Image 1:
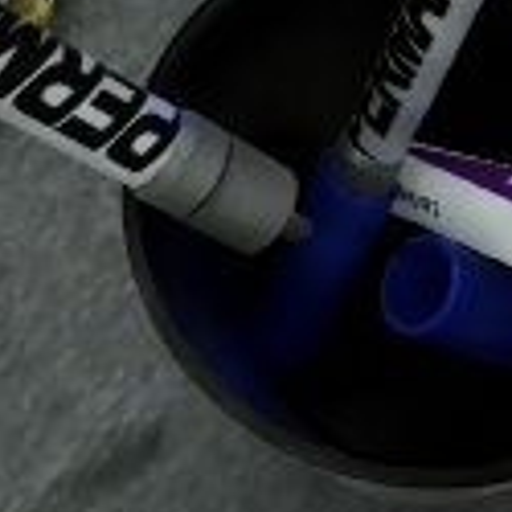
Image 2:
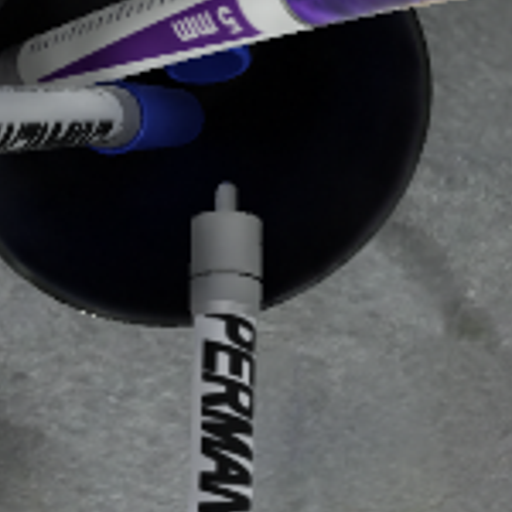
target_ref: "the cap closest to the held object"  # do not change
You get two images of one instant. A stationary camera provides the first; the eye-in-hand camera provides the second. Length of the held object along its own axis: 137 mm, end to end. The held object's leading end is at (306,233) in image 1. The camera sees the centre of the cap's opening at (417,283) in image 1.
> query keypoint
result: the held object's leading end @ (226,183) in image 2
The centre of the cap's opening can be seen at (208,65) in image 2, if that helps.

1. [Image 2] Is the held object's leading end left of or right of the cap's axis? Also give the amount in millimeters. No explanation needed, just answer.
0 mm

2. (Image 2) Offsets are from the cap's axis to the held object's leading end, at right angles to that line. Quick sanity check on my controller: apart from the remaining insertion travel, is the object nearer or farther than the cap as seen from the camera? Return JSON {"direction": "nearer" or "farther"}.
{"direction": "nearer"}

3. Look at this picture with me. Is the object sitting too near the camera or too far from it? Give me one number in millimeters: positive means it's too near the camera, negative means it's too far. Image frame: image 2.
+2 mm

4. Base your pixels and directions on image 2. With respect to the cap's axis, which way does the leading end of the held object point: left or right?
Right
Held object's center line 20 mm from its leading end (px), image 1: (195,170)
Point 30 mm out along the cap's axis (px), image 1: (278,228)
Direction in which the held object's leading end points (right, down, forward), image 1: [0.68, 0.51, 0.53]
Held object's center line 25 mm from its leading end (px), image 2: (225,311)
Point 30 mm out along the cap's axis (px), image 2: (227,205)
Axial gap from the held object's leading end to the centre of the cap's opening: 26 mm
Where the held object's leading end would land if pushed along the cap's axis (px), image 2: (209,61)
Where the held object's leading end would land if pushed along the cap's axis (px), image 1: (425,281)
